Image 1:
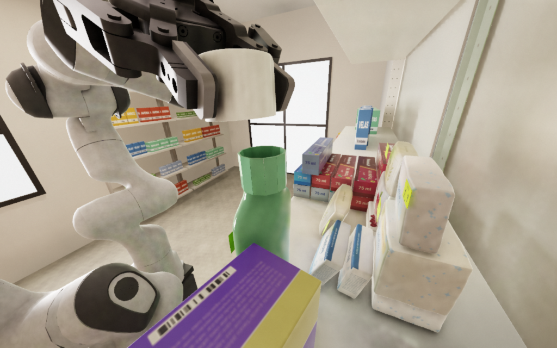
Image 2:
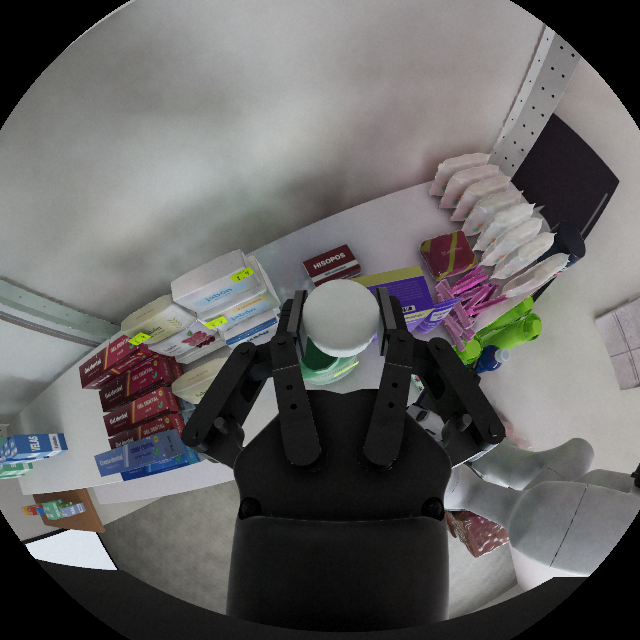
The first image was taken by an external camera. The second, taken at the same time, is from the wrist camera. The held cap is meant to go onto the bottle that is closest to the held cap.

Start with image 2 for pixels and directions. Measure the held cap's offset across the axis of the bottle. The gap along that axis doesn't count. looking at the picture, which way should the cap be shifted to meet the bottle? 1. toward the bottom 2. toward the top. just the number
1

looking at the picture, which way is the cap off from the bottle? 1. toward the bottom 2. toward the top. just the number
2

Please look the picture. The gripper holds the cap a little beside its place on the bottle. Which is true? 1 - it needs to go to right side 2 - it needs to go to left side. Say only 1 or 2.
2

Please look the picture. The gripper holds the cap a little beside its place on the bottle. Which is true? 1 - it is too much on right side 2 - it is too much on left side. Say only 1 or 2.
1

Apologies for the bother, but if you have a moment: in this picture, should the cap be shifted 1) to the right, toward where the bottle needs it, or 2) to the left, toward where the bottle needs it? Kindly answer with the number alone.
2

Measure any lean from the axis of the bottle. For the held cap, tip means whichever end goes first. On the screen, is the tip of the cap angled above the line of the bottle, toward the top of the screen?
Yes
